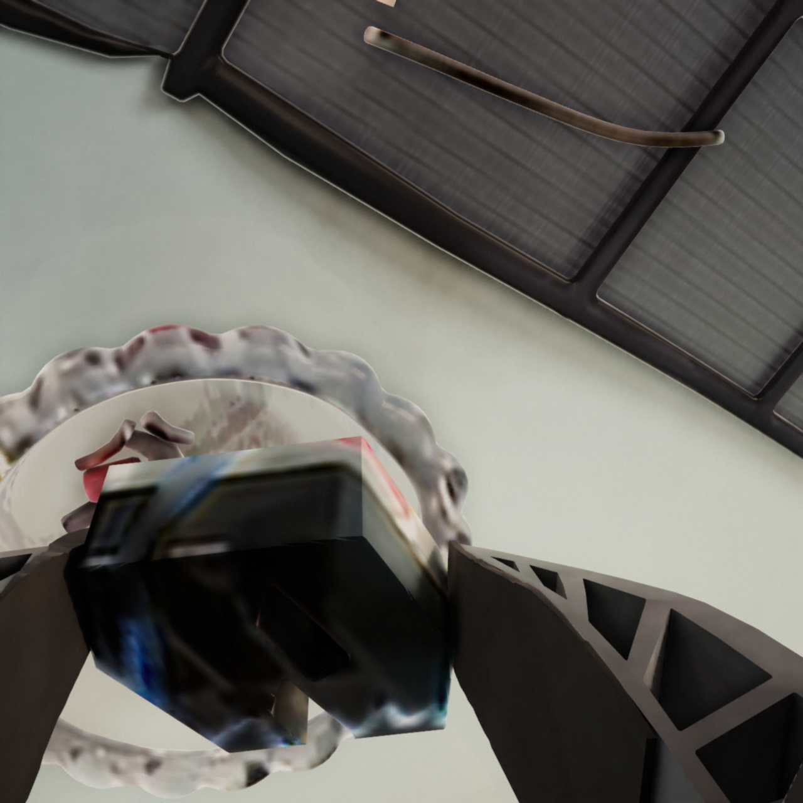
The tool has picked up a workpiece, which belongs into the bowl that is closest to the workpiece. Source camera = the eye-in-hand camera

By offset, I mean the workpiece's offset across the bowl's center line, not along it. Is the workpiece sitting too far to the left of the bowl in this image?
No
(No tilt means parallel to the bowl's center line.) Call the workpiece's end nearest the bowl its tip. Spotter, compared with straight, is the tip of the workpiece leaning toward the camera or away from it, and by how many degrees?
Toward the camera, 15°
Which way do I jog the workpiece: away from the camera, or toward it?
away
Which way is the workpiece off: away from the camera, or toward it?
toward
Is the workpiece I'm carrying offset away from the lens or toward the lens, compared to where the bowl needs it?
It's offset toward the lens.
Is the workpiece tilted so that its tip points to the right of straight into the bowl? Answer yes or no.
yes
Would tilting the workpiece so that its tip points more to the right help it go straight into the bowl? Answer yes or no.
no
